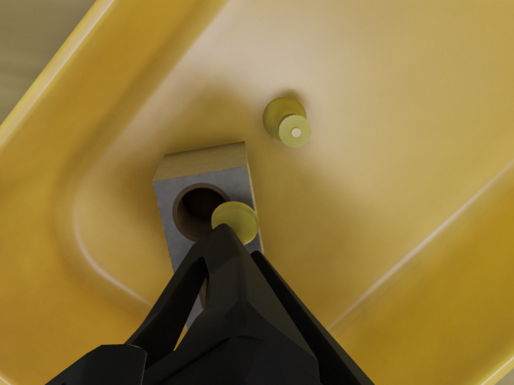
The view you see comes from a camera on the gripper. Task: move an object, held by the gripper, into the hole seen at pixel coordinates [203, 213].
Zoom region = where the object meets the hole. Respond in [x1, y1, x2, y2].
[130, 110, 310, 290]
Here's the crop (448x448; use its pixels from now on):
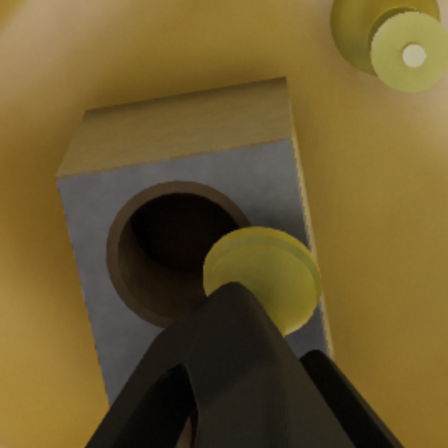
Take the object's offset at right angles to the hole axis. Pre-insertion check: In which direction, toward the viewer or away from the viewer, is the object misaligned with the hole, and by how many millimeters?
Toward the viewer, 1 mm
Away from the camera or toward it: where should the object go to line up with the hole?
Away from it
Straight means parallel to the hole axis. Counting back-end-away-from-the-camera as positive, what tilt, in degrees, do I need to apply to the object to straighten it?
-20 degrees
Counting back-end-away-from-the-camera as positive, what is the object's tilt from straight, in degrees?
20 degrees
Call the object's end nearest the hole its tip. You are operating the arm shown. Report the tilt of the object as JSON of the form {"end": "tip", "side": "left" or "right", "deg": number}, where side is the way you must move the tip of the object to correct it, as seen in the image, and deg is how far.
{"end": "tip", "side": "left", "deg": 4}
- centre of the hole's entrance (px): (182, 257)
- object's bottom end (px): (262, 274)
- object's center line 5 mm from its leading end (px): (259, 299)
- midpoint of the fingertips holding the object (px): (244, 346)
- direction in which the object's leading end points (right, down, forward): [0.06, -0.61, 0.79]
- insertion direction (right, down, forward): [-0.04, -0.32, 0.95]
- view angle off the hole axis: 21°
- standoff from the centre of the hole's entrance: 8 mm
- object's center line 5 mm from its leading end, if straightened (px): (263, 288)
